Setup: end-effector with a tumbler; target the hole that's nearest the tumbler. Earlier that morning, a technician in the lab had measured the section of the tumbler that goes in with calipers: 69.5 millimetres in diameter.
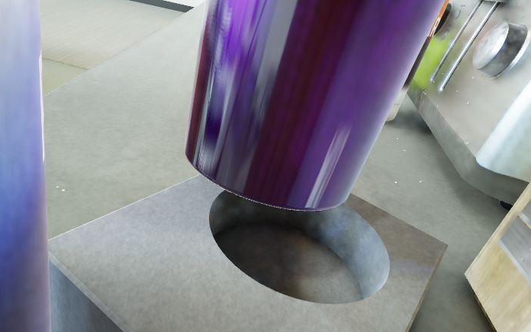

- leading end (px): [266, 167]
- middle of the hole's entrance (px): [299, 230]
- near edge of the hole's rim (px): [284, 294]
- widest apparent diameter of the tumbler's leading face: 171 px
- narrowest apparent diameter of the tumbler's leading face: 63 px
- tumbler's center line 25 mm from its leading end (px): [284, 107]
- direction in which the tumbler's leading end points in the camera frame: [-0.25, 0.87, 0.41]
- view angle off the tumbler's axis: 69 degrees
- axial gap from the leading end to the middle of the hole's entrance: 16 mm
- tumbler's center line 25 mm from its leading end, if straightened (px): [283, 109]
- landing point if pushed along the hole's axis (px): [256, 199]
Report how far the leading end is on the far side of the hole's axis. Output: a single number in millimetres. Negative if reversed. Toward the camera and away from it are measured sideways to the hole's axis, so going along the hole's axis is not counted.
11
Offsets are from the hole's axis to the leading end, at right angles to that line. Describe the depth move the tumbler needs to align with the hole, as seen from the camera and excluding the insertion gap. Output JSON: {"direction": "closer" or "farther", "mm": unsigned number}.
{"direction": "closer", "mm": 11}
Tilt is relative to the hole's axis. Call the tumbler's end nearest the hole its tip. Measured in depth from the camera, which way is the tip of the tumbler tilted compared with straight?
Toward the camera
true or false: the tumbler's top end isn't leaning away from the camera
false
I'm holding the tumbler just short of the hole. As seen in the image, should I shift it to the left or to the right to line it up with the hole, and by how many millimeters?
To the right, 20 mm
